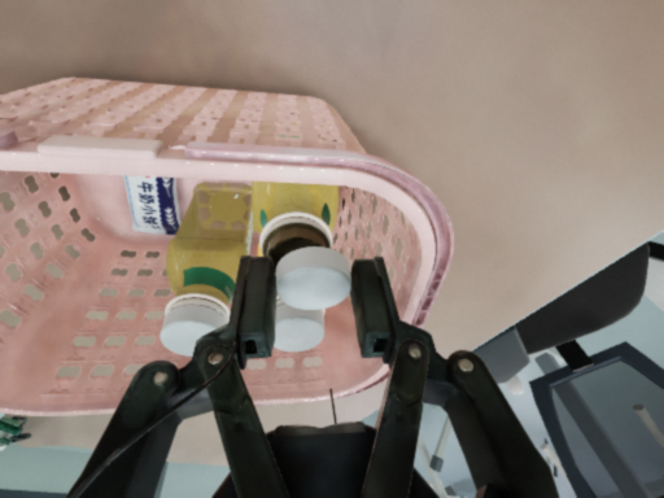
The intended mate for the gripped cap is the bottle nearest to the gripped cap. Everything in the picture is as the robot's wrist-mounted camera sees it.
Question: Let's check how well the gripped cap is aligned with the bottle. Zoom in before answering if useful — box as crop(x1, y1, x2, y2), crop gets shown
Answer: crop(250, 180, 390, 320)
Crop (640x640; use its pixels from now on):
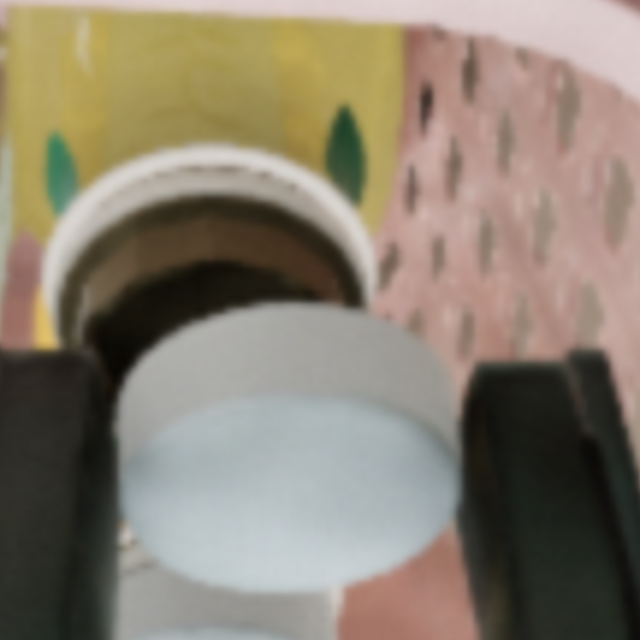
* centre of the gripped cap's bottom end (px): [287, 413]
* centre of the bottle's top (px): [215, 369]
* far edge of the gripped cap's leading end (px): [291, 509]
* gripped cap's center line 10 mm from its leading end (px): [291, 485]
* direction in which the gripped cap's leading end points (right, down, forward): [-0.08, -0.75, 0.66]
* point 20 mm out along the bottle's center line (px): [219, 491]
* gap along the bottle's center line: 0.0085 m
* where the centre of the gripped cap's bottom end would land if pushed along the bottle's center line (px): [283, 364]
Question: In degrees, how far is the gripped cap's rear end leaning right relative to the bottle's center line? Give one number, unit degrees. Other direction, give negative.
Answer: -1
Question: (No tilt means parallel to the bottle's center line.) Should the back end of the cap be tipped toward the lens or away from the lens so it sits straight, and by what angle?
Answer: Toward the lens, 9°
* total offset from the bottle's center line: 0.0081 m
